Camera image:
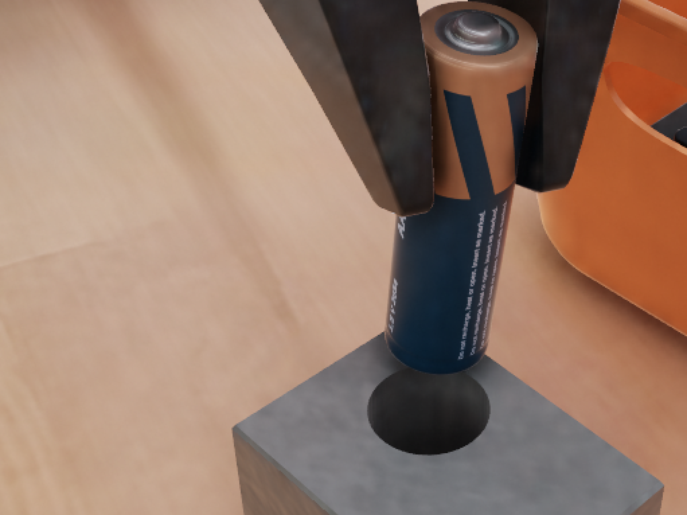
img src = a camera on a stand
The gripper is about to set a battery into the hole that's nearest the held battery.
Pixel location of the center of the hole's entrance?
[429, 408]
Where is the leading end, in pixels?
[436, 339]
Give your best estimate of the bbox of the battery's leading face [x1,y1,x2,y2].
[384, 303, 488, 377]
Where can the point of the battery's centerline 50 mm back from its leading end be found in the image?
[477, 24]
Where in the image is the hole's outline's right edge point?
[490, 407]
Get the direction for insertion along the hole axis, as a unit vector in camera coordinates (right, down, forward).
[-0.05, 0.76, 0.65]
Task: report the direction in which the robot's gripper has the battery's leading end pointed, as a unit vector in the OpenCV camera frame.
[-0.14, 0.75, 0.65]
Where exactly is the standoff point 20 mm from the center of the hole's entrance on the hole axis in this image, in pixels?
[428, 294]
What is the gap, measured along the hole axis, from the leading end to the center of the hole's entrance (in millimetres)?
1 mm
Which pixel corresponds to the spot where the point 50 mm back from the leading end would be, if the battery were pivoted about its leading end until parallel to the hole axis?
[436, 18]
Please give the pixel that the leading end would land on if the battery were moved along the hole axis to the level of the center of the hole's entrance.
[436, 346]
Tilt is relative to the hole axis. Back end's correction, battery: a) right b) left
b
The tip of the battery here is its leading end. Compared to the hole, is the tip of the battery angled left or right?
Left.
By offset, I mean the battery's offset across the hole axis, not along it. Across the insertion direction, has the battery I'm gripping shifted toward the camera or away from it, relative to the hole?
It has shifted away from the camera.
